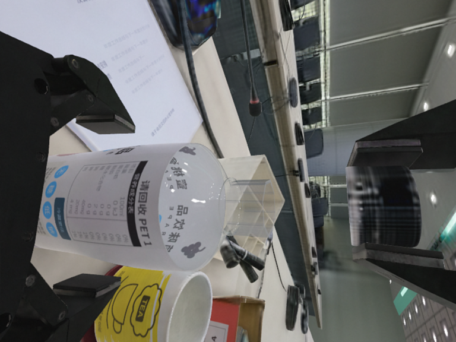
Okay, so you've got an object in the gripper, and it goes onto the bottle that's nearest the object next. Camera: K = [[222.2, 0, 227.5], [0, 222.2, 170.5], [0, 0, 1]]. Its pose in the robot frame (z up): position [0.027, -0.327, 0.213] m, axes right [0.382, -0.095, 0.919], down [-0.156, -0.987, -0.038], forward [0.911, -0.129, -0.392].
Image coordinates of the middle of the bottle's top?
(269, 207)

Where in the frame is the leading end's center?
(348, 205)

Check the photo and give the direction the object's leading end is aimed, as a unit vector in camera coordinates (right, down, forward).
[-0.89, 0.07, 0.46]

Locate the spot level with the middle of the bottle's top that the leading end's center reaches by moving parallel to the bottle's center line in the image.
(271, 203)

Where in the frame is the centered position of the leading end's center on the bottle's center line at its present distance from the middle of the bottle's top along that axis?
(349, 209)

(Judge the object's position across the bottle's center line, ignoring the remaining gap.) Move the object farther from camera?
No

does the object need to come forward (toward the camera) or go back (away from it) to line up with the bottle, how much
forward, 3.6 mm

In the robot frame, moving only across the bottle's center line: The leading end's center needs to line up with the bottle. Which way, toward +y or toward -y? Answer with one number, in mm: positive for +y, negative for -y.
-0.5

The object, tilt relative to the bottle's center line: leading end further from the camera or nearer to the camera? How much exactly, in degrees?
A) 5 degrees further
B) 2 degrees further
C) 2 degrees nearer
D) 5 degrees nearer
A

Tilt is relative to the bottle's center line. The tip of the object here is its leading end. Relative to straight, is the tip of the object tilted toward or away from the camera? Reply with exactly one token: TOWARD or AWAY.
AWAY

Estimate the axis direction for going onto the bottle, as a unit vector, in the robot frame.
[0.00, 0.00, -1.00]
